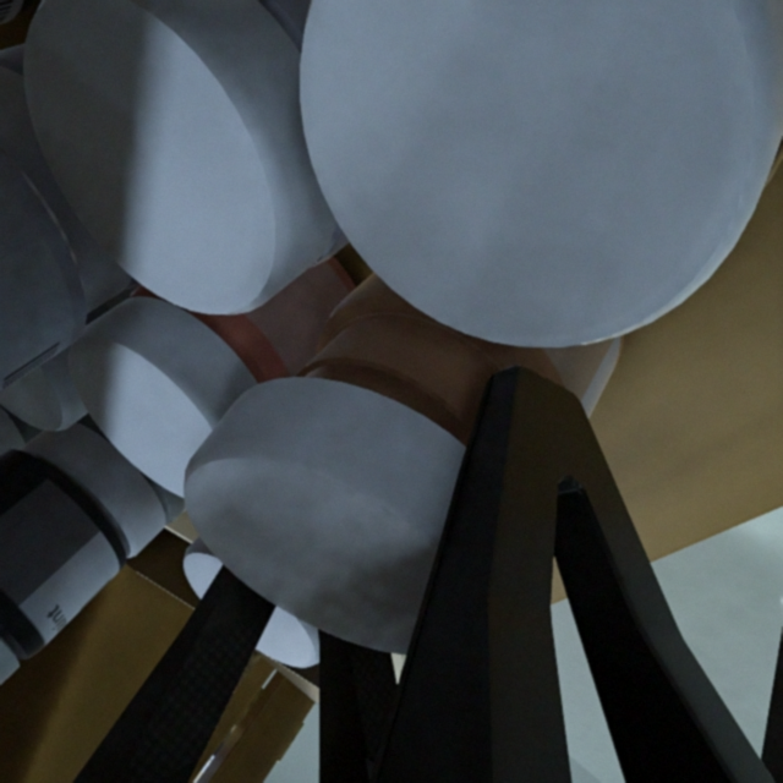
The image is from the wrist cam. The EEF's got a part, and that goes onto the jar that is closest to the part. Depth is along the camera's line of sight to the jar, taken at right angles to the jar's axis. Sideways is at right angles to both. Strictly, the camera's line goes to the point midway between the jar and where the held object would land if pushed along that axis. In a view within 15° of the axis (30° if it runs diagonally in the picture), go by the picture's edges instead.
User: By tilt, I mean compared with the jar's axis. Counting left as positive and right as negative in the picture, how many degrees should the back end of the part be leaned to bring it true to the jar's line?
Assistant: 9°
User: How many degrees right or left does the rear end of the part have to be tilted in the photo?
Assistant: 9° left.
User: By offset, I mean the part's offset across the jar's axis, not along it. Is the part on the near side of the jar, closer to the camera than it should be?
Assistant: Yes
